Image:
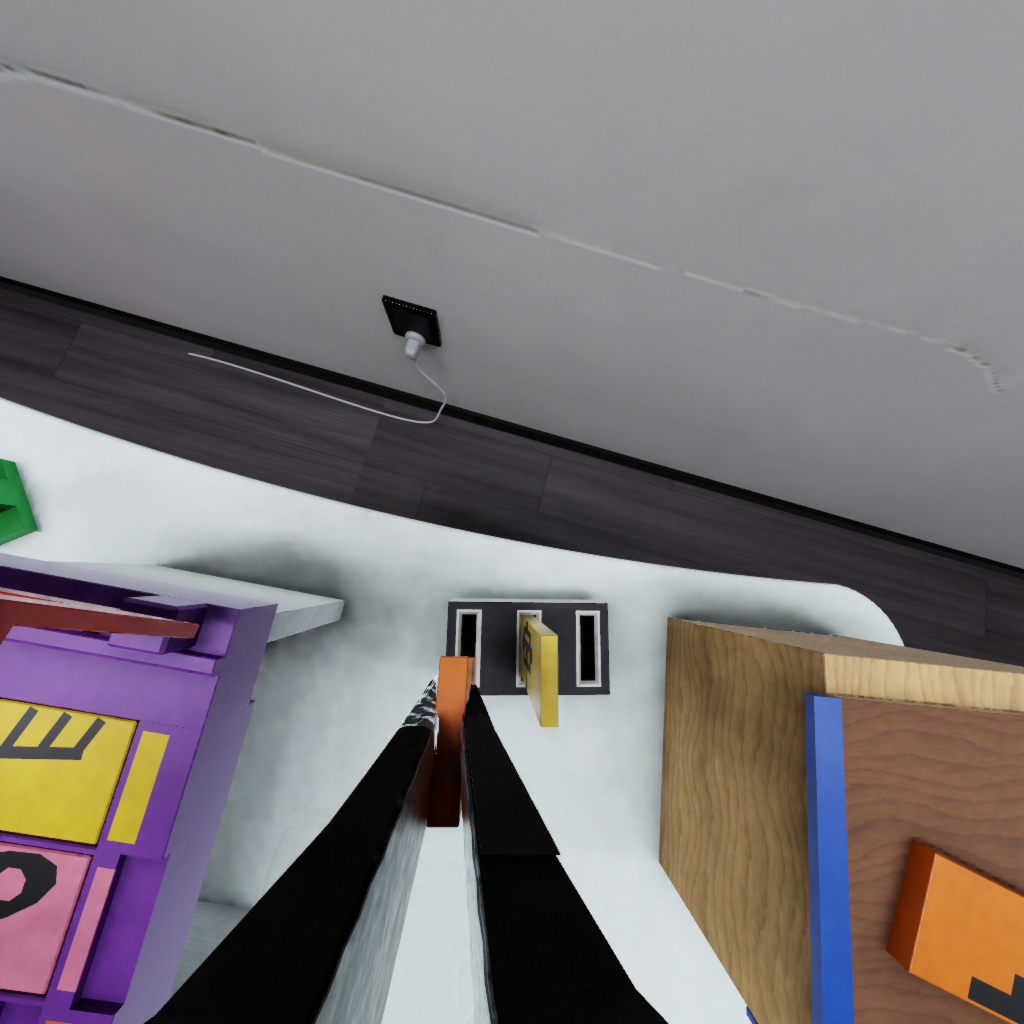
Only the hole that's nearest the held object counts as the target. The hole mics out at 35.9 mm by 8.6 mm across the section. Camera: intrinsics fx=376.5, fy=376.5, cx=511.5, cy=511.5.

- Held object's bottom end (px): [466, 696]
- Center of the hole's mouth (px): [468, 647]
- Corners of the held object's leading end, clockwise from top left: [461, 656], [476, 656], [472, 739], [456, 739]
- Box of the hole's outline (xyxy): [457, 612, 478, 683]
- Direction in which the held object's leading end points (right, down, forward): [-0.07, 0.36, 0.93]
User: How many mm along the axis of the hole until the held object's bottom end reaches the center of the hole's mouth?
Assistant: Hard to tell from nearly end-on: probably 18 to 42 mm. A side view would settle it.
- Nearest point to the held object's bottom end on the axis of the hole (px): [465, 662]
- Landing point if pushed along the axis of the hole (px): [469, 675]
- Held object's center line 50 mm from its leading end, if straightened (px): [460, 745]
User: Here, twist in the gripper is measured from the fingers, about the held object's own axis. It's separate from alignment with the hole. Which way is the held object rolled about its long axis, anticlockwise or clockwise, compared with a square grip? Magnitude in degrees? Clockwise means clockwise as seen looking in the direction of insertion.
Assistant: Clockwise, 1 deg
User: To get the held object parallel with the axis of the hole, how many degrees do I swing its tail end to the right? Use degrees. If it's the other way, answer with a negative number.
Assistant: 0
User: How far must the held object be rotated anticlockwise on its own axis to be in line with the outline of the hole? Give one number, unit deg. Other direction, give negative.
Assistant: 1
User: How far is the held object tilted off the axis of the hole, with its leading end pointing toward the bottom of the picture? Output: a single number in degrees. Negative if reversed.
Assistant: 12
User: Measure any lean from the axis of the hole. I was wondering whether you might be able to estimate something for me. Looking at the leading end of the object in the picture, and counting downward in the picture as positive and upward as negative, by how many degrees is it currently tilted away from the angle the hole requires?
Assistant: +12°
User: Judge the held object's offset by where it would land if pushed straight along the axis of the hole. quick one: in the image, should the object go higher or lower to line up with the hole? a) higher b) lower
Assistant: a
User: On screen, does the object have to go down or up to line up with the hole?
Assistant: Up
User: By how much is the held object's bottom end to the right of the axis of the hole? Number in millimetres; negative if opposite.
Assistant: 1
